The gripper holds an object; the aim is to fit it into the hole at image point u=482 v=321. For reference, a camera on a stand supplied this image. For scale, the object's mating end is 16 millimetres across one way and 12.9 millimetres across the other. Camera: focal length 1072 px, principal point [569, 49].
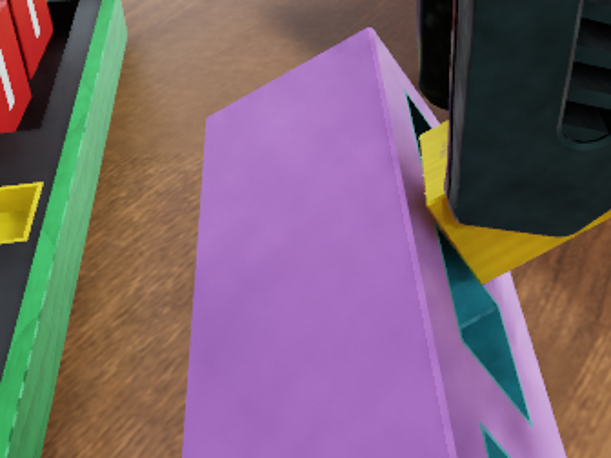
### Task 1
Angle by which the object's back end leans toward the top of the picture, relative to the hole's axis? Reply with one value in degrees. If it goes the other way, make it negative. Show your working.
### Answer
Leading end at [448, 208]
10 mm back along its center line: [523, 169]
If it were straight, that would be at [522, 167]
The difference has a component of 1.9 px toward the bottom of the picture
At about 8.53 px/mm, that's 1.9 / 8.53 = 0.2 mm
Its back end leans asin(0.2 / 10) = 1° that way, so its leading end points toward the top of the picture
Answer: -1

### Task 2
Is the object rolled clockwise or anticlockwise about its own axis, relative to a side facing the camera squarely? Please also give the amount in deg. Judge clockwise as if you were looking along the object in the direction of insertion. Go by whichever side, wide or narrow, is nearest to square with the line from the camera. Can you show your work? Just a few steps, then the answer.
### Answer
Across its leading end, its midline runs from [421, 168] to [474, 247]
Square to the camera, that would run from [423, 159] to [473, 257]
So it's rolled about 31° anticlockwise
Answer: Anticlockwise, 31°

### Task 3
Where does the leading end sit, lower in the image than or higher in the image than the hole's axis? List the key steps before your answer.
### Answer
Leading end at [448, 208], hole at [482, 321]
Gap along the axis ≈ 3.0 mm
Pushed straight in, it lands at [426, 221]
Its miss has a component of 114.8 px toward the top of the picture
Scale that way ≈ 8.57 px/mm
Offset = 114.8 / 8.57 = 13.4 mm
Answer: Higher

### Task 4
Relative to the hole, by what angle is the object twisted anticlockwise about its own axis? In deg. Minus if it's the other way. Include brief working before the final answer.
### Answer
Across its leading end, its midline runs from [421, 168] to [474, 247]
Matched to the hole, that would run from [421, 171] to [474, 243]
So it's rolled about 7° clockwise
Answer: -7
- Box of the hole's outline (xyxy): [436, 226, 530, 422]
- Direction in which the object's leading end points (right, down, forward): [-0.88, 0.47, 0.04]
